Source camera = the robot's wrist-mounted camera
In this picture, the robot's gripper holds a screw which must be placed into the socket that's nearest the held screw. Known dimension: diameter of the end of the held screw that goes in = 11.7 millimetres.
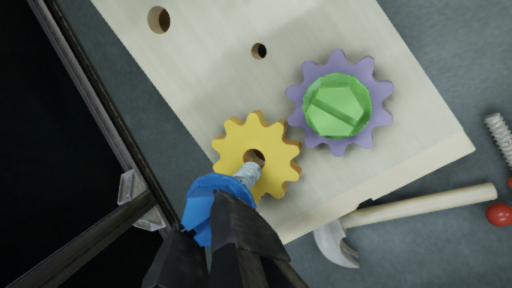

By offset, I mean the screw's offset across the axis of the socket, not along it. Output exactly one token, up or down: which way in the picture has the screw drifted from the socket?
down
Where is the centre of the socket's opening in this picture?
(253, 159)
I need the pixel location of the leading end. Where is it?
(253, 170)
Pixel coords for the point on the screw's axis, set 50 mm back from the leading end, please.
(216, 214)
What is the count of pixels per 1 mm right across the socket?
1.7
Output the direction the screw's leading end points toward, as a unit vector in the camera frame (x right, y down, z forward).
[0.31, -0.31, 0.90]
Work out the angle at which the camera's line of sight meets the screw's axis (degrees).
30°
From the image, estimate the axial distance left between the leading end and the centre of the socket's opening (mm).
3 mm
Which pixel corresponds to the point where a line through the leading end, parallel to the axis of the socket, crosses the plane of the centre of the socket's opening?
(255, 168)
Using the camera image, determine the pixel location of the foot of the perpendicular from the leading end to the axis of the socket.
(252, 161)
